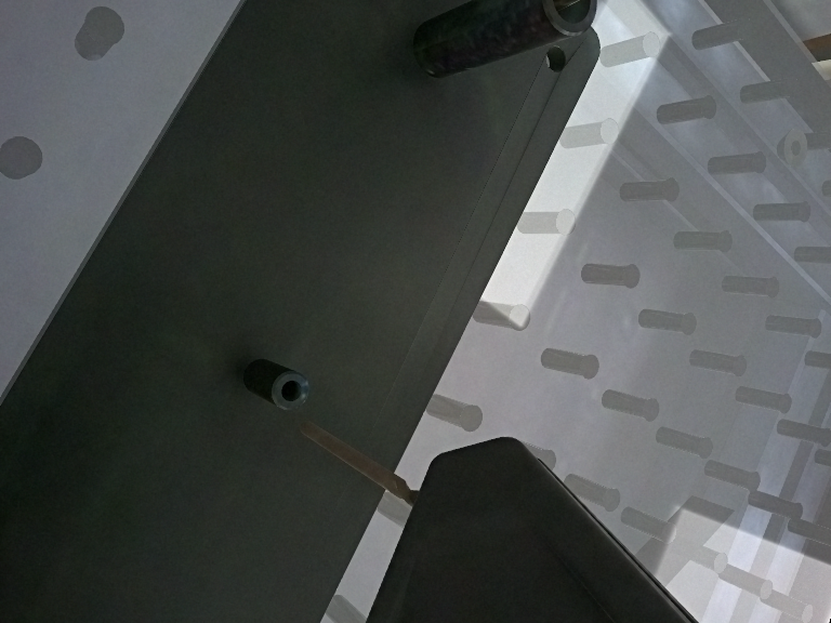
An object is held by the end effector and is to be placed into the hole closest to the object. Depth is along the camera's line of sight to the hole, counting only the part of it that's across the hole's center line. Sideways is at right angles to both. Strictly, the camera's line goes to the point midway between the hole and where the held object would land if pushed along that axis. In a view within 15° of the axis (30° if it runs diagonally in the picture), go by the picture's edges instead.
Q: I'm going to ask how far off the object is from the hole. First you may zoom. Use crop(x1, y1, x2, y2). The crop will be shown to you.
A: crop(260, 380, 400, 520)
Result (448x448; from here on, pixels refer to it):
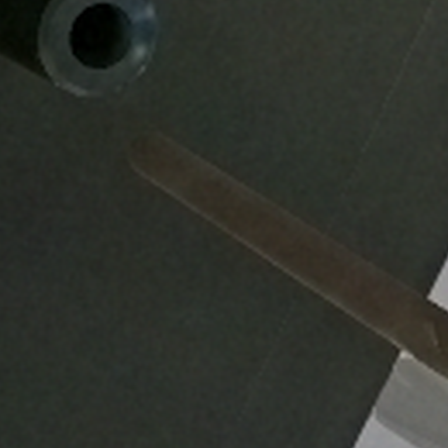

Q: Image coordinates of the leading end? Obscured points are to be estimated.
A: (147, 151)

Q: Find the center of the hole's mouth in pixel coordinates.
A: (101, 36)

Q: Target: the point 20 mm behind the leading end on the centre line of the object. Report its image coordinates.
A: (324, 266)

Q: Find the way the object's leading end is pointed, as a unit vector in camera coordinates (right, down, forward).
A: [-0.51, -0.12, 0.85]

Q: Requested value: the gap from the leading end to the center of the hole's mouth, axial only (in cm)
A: 0.16

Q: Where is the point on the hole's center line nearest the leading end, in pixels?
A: (113, 41)

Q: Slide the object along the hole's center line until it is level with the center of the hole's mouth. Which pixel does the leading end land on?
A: (135, 144)

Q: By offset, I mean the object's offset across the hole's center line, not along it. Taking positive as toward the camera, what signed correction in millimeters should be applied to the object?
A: +4.5 mm

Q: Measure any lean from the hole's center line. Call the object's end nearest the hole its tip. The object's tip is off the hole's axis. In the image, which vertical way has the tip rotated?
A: Up

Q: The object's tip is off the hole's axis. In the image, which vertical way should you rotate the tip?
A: Down
